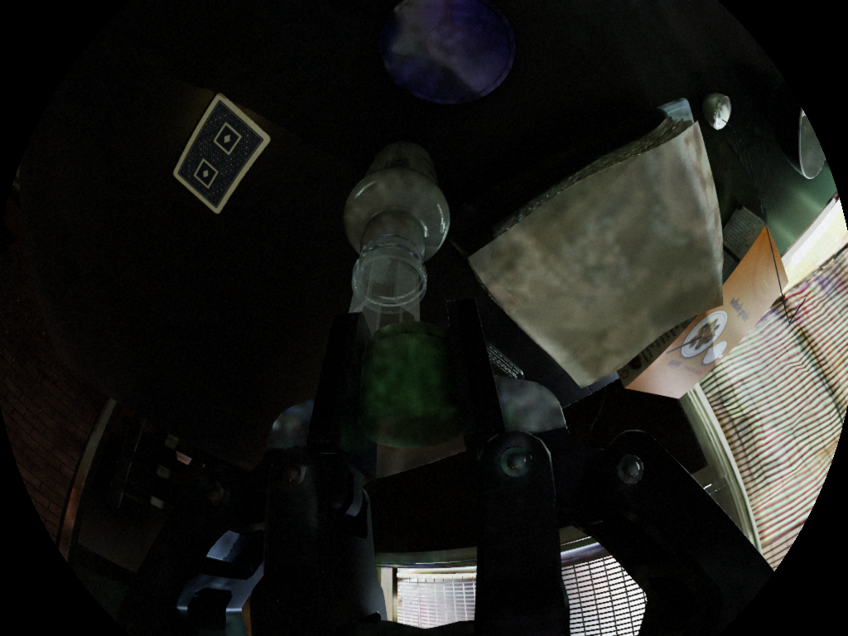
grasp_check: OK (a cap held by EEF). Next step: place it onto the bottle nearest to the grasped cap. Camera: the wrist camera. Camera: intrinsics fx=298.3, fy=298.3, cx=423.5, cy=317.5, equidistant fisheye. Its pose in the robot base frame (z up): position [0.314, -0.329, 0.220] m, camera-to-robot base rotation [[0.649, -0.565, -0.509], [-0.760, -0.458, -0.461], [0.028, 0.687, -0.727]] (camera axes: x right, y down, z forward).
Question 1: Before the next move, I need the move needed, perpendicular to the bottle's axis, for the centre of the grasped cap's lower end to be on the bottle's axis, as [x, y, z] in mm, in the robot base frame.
[-1.7, 7.9, 0.0]
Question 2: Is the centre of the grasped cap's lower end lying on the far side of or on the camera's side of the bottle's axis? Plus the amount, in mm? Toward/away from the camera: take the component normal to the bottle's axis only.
3.2 mm to the far side
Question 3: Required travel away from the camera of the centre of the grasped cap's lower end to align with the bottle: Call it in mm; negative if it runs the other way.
-3.2
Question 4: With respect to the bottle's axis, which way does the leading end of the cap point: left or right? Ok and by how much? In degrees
1° left
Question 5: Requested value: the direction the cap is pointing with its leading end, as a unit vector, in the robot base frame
[0.04, 0.05, -1.00]
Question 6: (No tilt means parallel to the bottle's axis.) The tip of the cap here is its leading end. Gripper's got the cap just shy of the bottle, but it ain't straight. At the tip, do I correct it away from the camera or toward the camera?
Away
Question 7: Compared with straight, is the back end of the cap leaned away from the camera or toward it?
Away from the camera
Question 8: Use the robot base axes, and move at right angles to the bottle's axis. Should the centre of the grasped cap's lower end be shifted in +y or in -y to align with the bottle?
+y
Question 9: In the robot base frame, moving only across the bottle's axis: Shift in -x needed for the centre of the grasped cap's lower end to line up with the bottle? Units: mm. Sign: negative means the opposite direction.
1.7
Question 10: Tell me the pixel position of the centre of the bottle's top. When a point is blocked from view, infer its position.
(384, 326)
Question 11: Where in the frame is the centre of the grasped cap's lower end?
(411, 352)
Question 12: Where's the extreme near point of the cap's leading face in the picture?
(414, 320)
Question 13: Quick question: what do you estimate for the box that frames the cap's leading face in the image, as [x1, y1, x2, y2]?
[364, 320, 457, 376]
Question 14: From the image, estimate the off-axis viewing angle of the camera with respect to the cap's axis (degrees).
53
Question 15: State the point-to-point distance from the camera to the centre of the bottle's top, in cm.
8.2 cm
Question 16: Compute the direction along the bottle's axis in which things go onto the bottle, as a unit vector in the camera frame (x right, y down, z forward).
[-0.03, -0.69, 0.73]
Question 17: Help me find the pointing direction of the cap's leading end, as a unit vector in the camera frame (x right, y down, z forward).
[-0.04, -0.73, 0.68]
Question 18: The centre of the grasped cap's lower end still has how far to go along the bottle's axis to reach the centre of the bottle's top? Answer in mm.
6.2 mm
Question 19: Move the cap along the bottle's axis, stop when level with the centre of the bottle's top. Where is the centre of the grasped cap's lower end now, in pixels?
(411, 335)
